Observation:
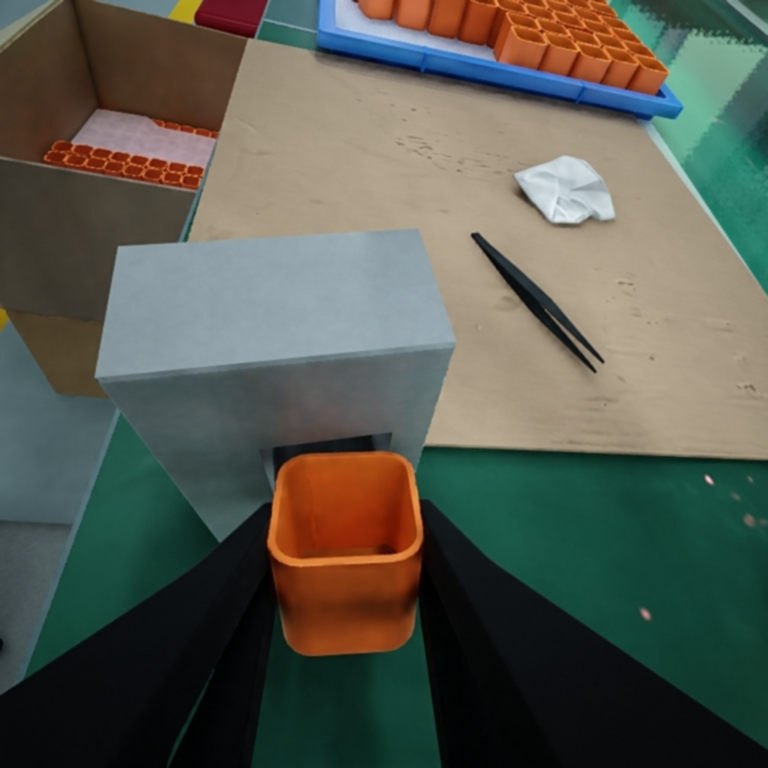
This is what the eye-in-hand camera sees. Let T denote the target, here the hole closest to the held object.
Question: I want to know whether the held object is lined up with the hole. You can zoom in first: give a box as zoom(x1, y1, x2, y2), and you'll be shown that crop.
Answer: zoom(150, 370, 470, 690)
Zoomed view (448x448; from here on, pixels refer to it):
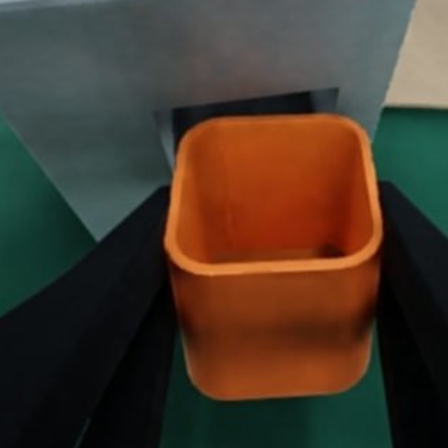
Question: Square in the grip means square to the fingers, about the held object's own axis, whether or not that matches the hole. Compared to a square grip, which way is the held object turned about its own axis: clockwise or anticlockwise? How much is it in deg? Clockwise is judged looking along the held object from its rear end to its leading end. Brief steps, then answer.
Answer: Across its leading end, its midline runs from (207, 186) to (344, 180)
Square in the fingers, that would run from (207, 186) to (344, 181)
So it's rolled about 0°
=> 0°
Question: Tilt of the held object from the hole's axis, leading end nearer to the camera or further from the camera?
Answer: Further
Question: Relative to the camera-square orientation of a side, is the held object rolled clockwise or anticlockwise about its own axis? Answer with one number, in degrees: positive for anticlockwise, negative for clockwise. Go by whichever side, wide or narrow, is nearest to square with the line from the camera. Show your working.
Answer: Across its leading end, its midline runs from (207, 186) to (344, 180)
Square to the camera, that would run from (207, 185) to (344, 181)
So it's rolled about 1° anticlockwise
=> 1
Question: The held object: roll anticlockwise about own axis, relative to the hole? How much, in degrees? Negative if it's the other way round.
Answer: 0
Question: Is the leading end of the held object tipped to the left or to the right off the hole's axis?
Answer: Right
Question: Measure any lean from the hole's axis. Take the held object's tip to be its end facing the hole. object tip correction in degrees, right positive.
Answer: -6
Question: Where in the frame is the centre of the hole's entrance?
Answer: (250, 140)
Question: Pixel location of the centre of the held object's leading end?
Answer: (276, 183)
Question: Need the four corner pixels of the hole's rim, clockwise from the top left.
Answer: (151, 111), (339, 86), (325, 163), (176, 185)
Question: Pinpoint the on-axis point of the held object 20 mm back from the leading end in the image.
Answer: (277, 273)
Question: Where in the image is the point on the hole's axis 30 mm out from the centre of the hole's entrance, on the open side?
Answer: (270, 300)
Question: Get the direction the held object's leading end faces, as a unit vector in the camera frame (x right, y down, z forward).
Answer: [-0.07, -0.54, 0.84]
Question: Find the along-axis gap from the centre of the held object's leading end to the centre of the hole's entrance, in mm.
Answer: 9.5
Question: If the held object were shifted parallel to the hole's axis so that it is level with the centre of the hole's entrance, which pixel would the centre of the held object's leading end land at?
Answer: (269, 137)
